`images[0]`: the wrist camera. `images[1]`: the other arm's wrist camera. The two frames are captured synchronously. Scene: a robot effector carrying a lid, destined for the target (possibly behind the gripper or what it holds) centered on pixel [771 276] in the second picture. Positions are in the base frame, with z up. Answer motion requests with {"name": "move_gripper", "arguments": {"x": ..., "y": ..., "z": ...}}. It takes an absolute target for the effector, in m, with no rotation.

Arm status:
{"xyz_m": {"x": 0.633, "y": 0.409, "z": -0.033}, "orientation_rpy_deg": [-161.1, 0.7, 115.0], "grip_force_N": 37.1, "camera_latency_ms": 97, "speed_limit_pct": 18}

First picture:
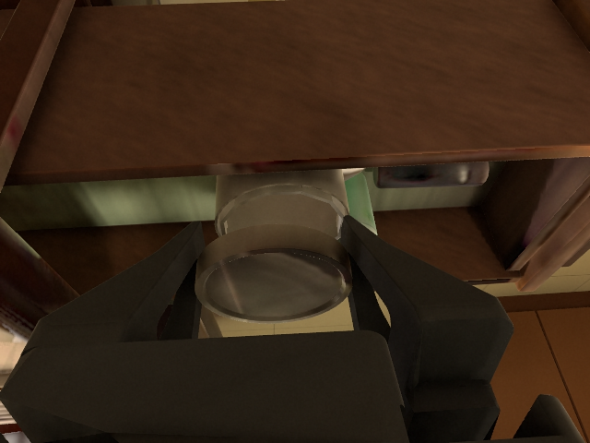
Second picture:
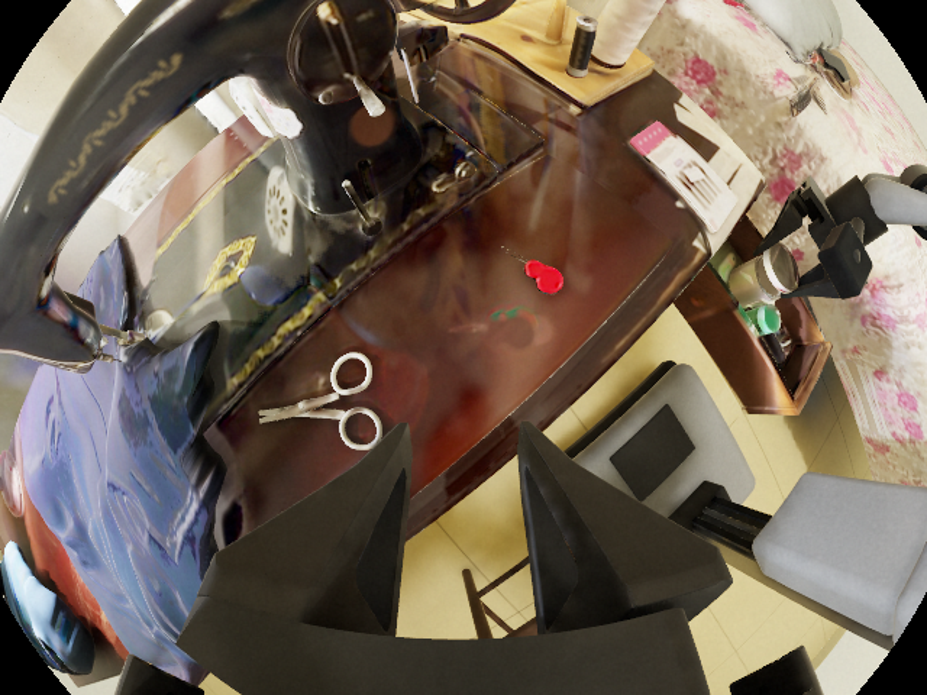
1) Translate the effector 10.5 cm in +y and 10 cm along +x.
{"name": "move_gripper", "arguments": {"x": 0.733, "y": 0.514, "z": -0.033}}
